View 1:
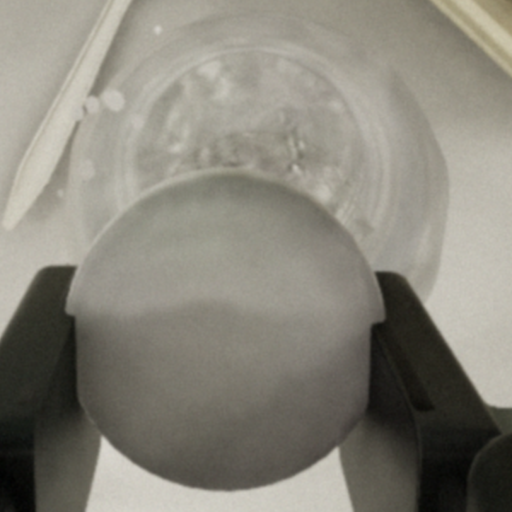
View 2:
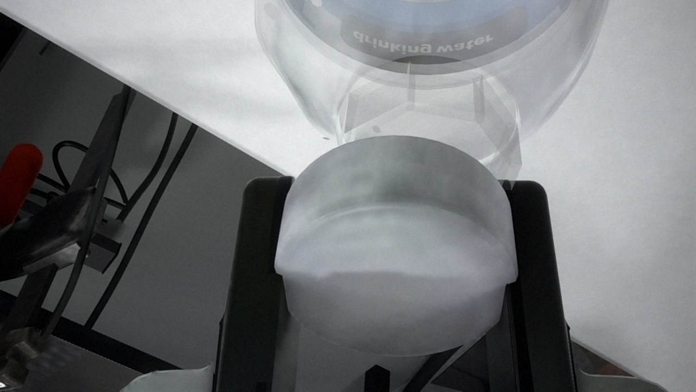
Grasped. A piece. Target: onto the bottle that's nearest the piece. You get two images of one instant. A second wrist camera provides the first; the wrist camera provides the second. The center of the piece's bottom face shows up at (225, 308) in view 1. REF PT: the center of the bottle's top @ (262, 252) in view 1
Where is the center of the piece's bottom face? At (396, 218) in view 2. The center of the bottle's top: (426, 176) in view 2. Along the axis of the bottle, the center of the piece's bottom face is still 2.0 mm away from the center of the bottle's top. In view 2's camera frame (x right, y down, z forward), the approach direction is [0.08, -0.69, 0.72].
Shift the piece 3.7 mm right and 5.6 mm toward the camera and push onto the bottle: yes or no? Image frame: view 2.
Yes. It's already straight, so go ahead.
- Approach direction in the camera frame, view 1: [0.02, -0.09, 1.00]
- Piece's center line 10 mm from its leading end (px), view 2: (394, 276)
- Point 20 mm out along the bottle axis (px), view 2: (425, 298)
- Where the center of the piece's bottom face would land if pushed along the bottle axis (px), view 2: (397, 207)
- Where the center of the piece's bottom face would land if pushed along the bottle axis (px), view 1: (226, 304)
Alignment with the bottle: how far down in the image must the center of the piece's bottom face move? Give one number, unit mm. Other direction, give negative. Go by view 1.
-5.6
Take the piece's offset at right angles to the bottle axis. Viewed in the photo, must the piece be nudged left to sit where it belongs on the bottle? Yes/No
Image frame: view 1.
No
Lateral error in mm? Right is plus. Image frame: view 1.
-3.8 mm
